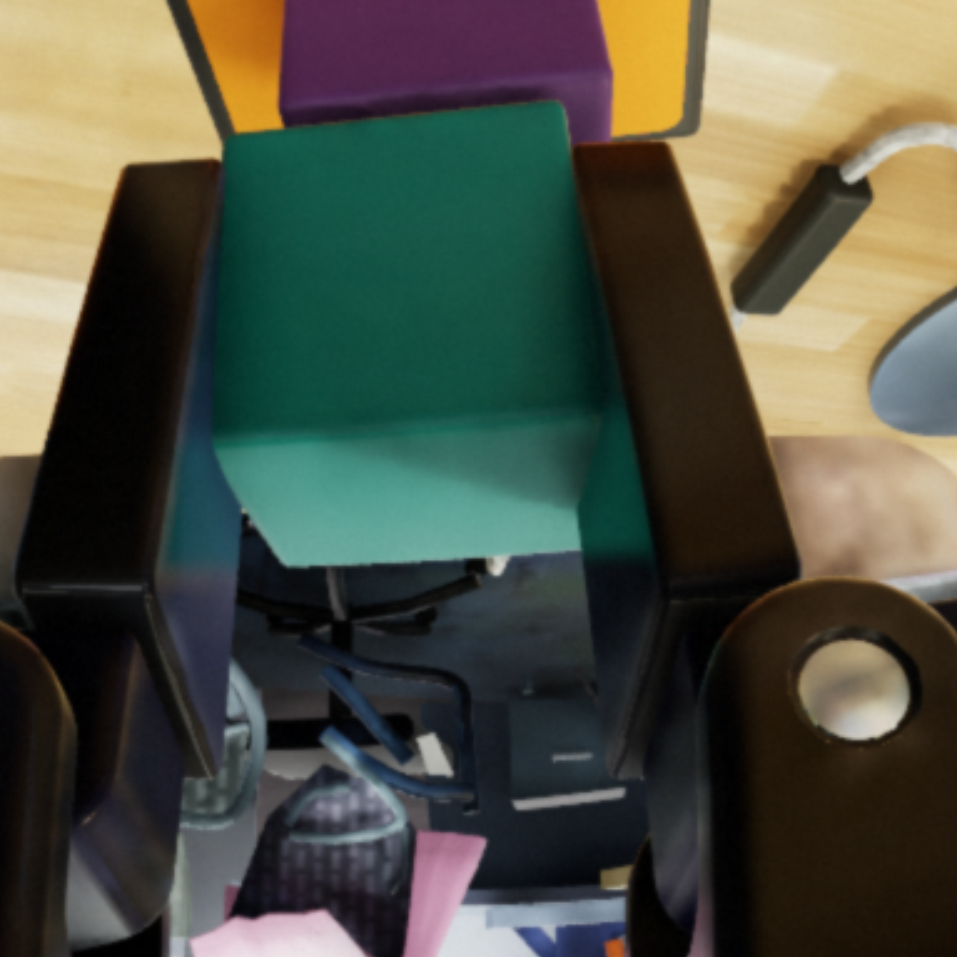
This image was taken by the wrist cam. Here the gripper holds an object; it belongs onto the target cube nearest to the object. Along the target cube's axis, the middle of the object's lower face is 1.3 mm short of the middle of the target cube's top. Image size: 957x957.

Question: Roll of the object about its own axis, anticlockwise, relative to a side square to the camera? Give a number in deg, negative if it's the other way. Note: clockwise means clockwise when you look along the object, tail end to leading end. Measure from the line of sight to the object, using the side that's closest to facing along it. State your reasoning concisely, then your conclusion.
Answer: Across its leading end, its midline runs from [260, 226] to [568, 197]
Square to the camera, that would run from [256, 216] to [567, 207]
So it's rolled about 6° anticlockwise
Final answer: 6
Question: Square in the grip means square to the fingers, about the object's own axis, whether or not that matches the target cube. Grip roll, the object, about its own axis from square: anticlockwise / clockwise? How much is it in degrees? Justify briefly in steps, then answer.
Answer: Across its leading end, its midline runs from [260, 226] to [568, 197]
Square in the fingers, that would run from [257, 217] to [567, 206]
So it's rolled about 6° anticlockwise
Final answer: anticlockwise, 6 degrees
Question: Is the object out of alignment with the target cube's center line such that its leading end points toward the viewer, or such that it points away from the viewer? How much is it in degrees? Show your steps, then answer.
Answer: If it were straight, the object would be seen about 53° from end-on
It's seen about 54° from end-on
Its tail end leans 54 - 53 = 1° away from the viewer, so its leading end points toward the viewer
Final answer: toward, 1 degree
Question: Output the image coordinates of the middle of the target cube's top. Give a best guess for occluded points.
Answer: [457, 196]
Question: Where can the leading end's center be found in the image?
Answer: [412, 212]
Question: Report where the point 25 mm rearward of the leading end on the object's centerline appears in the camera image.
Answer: [417, 504]
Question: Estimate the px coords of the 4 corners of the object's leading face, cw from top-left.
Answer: [220, 128], [563, 92], [570, 281], [292, 305]
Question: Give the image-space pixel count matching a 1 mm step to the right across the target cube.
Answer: 12.3
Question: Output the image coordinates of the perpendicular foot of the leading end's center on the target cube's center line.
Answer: [458, 209]
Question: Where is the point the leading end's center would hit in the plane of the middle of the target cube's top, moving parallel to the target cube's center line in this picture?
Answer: [411, 199]
